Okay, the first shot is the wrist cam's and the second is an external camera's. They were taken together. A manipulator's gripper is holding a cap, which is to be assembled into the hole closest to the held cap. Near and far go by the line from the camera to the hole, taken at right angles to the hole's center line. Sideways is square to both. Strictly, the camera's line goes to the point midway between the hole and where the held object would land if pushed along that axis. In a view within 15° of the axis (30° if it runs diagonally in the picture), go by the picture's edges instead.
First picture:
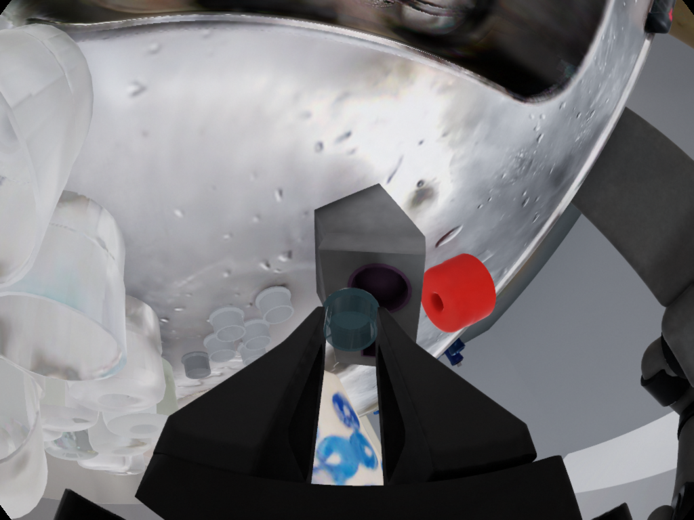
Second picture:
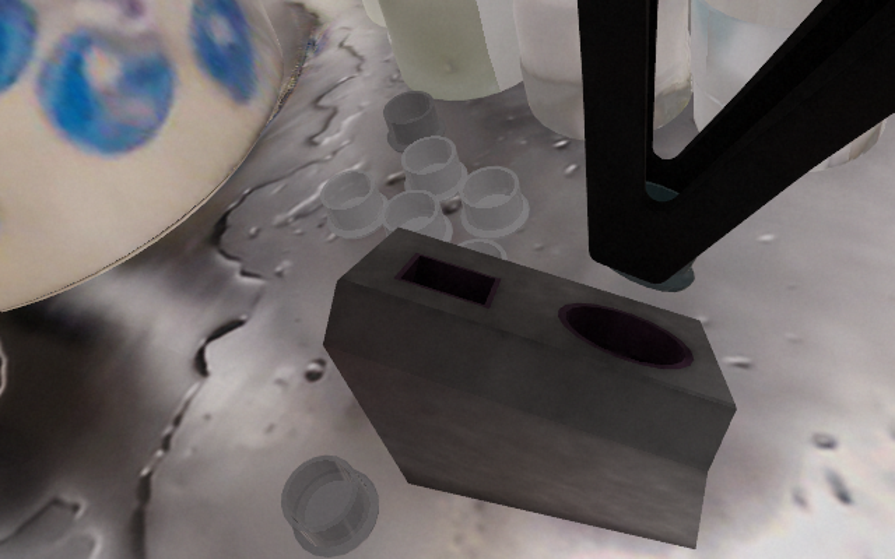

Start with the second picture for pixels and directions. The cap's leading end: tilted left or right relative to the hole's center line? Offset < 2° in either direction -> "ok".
left

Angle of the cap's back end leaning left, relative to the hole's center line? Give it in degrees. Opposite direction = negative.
-8

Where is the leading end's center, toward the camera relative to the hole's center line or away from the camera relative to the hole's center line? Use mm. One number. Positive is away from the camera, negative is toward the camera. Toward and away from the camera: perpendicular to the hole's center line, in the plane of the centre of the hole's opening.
9.2

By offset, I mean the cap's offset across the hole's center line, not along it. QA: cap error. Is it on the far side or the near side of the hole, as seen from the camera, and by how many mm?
Far side, 9.2 mm

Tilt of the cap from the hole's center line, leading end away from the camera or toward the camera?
away
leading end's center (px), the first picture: (351,311)
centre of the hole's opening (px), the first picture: (379,290)
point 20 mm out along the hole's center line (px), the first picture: (372,324)
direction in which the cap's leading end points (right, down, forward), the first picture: [0.03, -0.45, 0.89]
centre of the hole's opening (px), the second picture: (624,333)
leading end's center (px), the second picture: (638,259)
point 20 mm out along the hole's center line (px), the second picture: (660,239)
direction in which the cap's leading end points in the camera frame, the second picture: [-0.32, 0.80, 0.51]
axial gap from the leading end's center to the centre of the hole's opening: 12.8 mm
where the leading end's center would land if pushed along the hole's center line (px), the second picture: (617,315)
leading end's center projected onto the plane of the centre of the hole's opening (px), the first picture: (357,290)

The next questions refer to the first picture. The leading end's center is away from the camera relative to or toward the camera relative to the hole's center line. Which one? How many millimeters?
3.1 mm away

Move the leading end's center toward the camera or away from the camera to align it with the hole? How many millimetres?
3.1 mm toward

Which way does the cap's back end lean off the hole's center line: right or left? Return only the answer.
right

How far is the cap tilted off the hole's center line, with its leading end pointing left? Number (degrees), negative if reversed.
9
